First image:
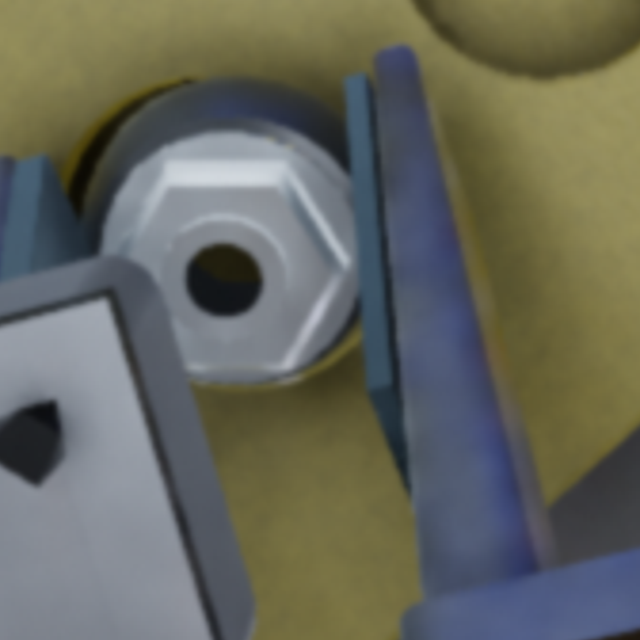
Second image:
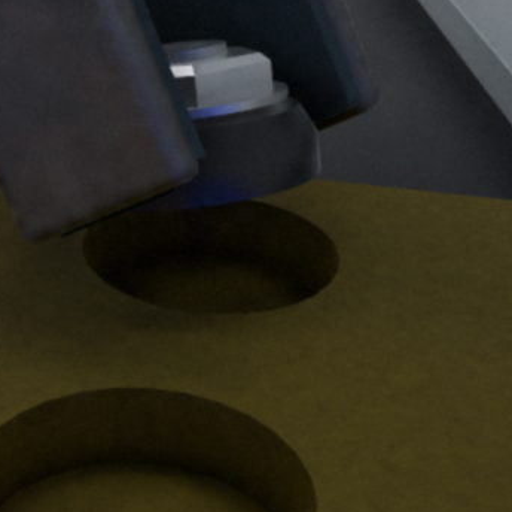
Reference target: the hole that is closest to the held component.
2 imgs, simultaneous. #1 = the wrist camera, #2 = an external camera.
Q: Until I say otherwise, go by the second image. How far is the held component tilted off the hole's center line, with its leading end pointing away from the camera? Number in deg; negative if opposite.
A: -13
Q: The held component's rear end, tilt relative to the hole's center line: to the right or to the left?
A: left
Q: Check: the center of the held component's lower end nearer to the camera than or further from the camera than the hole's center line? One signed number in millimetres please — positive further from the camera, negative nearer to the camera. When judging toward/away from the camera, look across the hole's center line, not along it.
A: -4.0
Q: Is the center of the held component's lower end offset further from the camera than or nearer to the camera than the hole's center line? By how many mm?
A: 4.0 mm nearer
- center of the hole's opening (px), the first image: (201, 230)
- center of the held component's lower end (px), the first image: (241, 226)
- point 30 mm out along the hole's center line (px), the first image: (167, 248)
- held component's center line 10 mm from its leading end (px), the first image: (230, 261)
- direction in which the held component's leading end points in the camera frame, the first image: [0.08, -0.18, 0.98]
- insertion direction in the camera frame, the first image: [0.05, 0.09, 0.99]
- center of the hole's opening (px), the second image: (210, 248)
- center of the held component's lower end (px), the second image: (188, 180)
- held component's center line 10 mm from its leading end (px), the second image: (179, 92)
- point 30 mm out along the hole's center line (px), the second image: (226, 3)
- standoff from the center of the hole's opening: 10.5 mm
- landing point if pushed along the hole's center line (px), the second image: (183, 262)
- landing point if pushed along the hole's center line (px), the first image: (250, 220)
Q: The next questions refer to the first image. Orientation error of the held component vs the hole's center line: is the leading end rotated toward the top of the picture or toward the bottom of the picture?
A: up
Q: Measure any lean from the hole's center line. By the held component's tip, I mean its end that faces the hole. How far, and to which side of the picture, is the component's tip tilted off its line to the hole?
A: 2° to the right
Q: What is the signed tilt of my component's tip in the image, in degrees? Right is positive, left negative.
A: 2°
